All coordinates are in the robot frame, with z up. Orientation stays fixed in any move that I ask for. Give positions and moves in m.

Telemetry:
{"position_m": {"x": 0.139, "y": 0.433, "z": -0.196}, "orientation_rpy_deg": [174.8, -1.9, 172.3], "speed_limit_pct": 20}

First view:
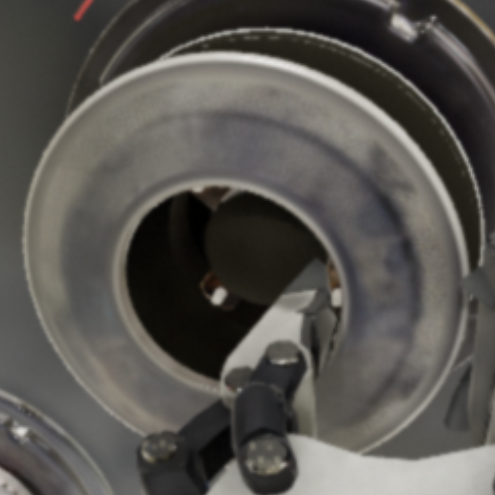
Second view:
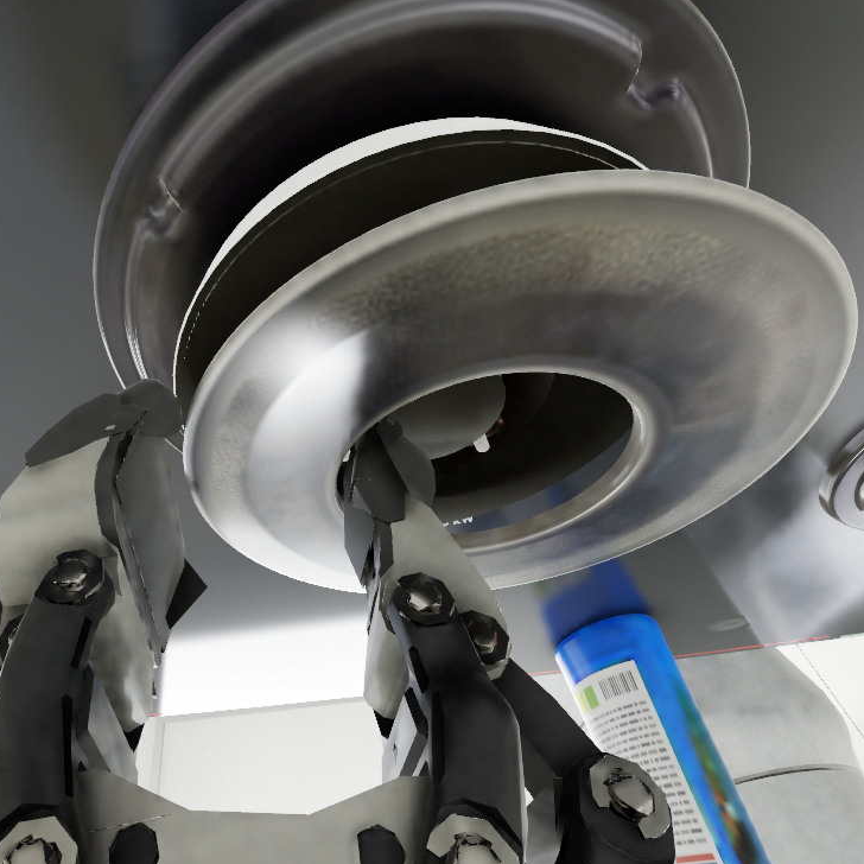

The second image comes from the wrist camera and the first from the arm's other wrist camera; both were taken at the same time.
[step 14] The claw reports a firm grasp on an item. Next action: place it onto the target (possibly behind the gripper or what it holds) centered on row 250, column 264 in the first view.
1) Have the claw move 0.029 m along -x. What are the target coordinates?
{"x": 0.110, "y": 0.433, "z": -0.196}
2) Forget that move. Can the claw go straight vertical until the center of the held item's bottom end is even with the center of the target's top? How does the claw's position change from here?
{"x": 0.000, "y": 0.000, "z": -0.020}
